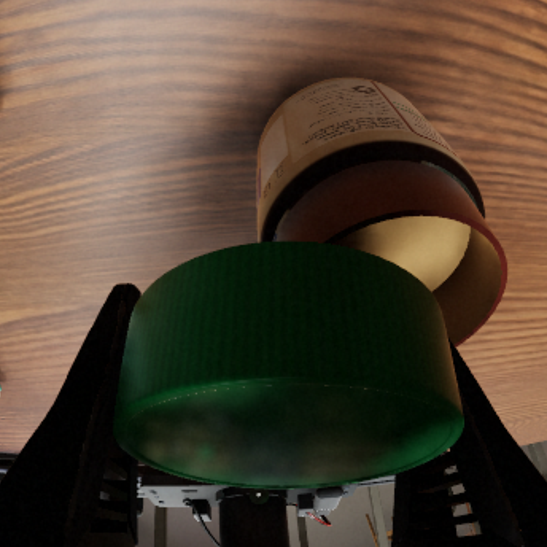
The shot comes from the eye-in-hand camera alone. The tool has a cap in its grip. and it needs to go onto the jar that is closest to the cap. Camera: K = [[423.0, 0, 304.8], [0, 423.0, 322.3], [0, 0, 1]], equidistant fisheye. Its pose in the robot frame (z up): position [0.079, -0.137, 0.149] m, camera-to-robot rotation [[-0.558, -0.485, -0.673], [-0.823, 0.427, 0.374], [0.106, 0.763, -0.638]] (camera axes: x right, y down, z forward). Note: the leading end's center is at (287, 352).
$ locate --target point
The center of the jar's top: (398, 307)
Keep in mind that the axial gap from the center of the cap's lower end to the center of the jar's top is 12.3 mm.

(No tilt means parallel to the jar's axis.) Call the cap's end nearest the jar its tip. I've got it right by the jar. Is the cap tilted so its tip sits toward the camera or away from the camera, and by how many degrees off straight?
Tip toward the camera, 4.8°
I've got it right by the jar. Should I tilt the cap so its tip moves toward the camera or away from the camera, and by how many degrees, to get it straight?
Tip away from the camera, 4.8°
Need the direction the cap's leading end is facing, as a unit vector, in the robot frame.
[0.04, -0.11, -0.99]
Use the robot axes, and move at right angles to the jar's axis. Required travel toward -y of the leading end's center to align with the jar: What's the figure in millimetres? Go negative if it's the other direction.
22
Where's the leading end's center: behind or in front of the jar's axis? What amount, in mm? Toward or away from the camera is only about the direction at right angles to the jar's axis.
In front, 8 mm
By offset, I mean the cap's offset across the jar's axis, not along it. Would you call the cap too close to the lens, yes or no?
Yes
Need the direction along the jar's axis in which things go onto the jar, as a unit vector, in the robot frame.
[0.00, 0.00, -1.00]
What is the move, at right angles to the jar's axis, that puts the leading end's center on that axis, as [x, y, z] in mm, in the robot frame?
[-18.0, -22.3, 0.0]
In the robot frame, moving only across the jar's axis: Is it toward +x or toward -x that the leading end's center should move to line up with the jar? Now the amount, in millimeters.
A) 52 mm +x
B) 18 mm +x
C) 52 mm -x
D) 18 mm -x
D
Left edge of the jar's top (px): (282, 333)
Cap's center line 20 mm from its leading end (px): (288, 440)
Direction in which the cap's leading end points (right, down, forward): [-0.04, -0.83, 0.56]
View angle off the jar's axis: 51.3°
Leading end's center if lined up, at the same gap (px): (411, 347)
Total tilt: 7.0°
